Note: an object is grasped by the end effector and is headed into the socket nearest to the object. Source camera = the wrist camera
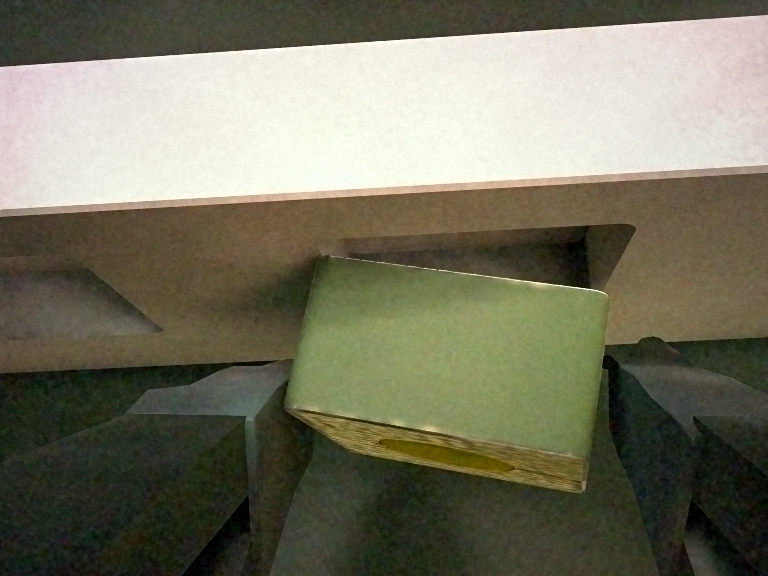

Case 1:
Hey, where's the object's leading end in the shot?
(472, 313)
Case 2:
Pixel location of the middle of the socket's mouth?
(472, 280)
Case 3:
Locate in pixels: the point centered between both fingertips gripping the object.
(455, 374)
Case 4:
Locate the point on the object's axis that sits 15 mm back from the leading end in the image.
(454, 415)
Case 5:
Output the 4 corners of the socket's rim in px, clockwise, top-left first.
(315, 240), (641, 222), (590, 311), (349, 323)
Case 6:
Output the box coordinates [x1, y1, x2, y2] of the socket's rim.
[315, 222, 641, 323]
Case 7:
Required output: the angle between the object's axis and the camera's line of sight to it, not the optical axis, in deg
74.1
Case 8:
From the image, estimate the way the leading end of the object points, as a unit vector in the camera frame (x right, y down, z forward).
[0.20, -0.94, 0.28]
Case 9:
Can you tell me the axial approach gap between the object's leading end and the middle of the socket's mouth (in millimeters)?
5
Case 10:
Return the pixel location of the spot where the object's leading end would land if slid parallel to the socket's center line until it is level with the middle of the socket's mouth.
(470, 280)
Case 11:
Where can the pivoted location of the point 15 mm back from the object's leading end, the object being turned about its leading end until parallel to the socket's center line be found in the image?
(479, 417)
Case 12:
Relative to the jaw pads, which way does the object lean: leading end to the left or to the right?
Right
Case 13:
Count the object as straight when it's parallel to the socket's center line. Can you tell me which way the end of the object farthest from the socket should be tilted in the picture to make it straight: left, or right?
Right
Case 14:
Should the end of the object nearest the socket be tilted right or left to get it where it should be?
left
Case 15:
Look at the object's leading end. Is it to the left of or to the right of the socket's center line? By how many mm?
0 mm
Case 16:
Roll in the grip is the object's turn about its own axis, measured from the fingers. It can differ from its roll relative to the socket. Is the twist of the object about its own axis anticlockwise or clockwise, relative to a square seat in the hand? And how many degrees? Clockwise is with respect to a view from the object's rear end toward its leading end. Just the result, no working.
7.8° anticlockwise
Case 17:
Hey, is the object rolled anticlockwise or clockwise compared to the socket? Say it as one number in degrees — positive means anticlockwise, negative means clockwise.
7.7
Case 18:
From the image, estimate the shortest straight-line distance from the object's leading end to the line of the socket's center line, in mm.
0
